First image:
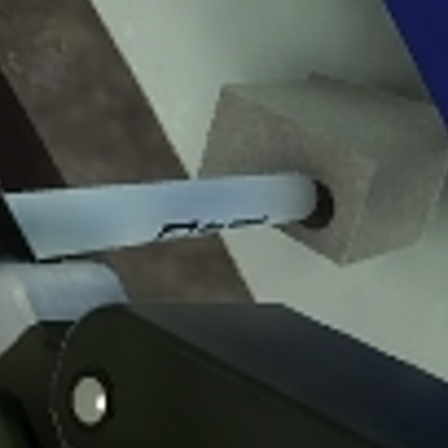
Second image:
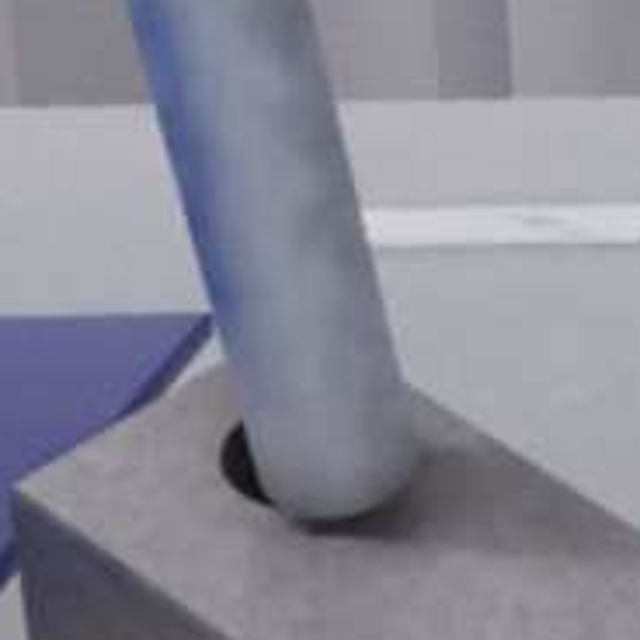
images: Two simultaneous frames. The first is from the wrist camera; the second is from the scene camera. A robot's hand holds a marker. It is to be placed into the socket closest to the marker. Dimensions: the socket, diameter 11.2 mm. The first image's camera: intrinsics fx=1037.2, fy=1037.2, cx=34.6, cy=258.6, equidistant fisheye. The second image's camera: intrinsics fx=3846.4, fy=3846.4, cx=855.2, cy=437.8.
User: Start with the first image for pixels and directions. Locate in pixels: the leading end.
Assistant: x=298, y=196

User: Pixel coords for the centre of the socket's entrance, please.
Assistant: x=313, y=205

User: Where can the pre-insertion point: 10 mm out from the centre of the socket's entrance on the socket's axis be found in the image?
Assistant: x=287, y=210

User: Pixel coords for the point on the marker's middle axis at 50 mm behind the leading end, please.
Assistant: x=171, y=210

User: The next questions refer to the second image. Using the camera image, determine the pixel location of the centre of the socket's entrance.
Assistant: x=307, y=453

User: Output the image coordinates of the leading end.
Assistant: x=340, y=470

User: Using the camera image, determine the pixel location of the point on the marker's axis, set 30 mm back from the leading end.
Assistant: x=241, y=92

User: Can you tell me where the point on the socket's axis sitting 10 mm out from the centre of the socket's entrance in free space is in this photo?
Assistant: x=299, y=332

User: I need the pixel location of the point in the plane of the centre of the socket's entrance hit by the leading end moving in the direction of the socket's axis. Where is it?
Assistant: x=341, y=484

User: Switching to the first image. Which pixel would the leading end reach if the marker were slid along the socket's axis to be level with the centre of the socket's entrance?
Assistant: x=301, y=195

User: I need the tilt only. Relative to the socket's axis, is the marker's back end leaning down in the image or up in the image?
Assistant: Up

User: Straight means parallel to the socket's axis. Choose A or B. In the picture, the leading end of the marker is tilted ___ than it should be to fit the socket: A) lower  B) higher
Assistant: A

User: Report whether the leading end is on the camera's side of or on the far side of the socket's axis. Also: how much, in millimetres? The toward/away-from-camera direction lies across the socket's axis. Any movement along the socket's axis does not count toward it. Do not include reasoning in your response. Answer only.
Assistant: Far side, 2.8 mm

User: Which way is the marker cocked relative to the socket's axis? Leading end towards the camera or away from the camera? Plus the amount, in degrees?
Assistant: Away, 8.1°

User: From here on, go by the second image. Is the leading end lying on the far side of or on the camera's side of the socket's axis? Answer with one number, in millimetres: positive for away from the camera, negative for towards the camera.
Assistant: -3.2

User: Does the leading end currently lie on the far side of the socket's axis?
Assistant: No

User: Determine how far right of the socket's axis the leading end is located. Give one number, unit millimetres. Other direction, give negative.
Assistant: +2.0

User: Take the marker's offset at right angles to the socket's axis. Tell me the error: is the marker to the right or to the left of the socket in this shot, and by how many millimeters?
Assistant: To the right, 2.0 millimeters
